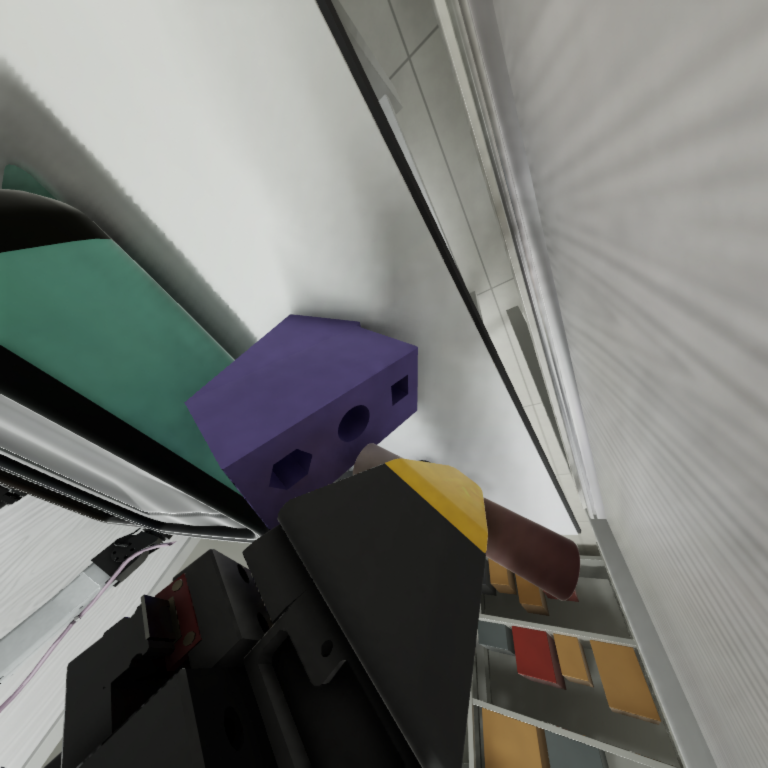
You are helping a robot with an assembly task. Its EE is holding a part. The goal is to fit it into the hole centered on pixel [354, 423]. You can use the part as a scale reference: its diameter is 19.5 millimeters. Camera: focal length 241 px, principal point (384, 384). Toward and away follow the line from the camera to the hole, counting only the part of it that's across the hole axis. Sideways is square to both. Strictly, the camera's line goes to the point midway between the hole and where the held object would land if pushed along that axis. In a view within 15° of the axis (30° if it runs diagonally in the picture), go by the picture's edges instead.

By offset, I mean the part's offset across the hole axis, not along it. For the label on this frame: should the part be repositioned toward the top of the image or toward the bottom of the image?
Top

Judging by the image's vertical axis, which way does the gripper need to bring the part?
Up

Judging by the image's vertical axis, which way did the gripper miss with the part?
Down

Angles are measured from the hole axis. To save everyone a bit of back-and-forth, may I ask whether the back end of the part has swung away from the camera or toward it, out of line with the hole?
Away

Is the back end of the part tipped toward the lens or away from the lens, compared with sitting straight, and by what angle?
Away from the lens, 9°

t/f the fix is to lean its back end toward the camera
true

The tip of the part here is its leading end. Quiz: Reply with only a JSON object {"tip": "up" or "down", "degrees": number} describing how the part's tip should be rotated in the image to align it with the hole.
{"tip": "up", "degrees": 10}

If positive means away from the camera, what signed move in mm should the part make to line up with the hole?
-12.9 mm

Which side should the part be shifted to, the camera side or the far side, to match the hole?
The camera side, 12.9 mm.
